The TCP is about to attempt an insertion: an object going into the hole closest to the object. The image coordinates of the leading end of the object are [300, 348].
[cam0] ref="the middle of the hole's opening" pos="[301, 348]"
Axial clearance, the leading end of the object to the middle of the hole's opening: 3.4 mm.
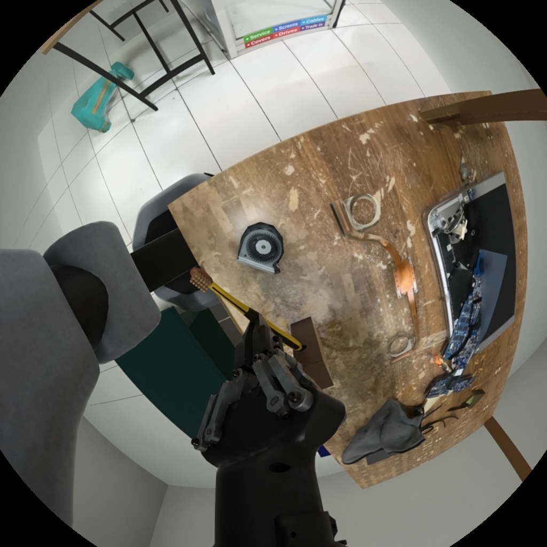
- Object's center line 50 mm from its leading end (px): [268, 327]
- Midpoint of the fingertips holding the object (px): [257, 316]
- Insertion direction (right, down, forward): [0.41, 0.88, 0.25]
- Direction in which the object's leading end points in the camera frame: [0.67, 0.60, 0.44]
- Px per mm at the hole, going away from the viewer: 0.5
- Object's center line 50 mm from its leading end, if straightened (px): [282, 311]
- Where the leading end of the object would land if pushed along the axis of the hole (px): [301, 350]

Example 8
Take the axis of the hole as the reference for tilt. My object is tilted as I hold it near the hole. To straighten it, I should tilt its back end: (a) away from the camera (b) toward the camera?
a

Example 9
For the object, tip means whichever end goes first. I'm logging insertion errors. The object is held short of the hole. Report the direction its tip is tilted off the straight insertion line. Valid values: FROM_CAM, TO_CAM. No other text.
FROM_CAM

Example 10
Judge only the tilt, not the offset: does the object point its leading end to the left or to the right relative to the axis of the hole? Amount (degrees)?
Right, 21 deg

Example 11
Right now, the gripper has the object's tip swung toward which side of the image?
Right

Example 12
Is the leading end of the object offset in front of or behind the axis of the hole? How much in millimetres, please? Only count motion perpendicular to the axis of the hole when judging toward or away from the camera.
In front, 4.9 mm

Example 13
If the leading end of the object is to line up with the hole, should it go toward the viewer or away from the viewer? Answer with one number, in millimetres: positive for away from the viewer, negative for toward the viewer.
4.9
